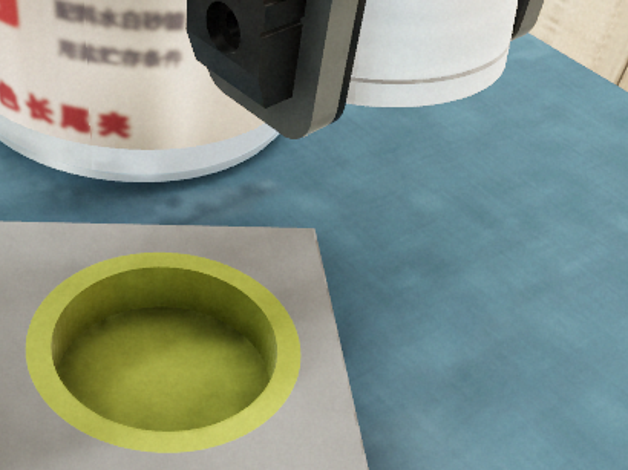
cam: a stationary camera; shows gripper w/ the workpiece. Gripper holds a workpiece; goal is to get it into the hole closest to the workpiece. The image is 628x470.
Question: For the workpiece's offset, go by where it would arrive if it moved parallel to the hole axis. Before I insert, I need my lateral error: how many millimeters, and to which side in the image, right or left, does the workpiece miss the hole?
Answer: 28 mm, right
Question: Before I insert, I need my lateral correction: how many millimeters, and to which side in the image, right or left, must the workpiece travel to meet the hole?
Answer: 28 mm, left
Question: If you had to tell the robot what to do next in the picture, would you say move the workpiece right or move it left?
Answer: I'd say move it left.
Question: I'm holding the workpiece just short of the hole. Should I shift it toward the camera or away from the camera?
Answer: I should shift it toward the camera.
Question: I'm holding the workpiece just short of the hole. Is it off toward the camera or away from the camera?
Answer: It's off away from the camera.
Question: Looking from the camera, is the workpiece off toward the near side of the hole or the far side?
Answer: Far side
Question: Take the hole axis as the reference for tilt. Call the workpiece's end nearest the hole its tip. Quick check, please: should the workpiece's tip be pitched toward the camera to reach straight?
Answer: No
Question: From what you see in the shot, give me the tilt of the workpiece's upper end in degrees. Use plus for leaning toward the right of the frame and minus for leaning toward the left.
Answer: -6°
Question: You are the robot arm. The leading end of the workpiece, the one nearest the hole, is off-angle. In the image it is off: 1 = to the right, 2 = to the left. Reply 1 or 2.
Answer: 1
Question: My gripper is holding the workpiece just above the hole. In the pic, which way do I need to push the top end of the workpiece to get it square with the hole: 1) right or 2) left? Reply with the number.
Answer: 1
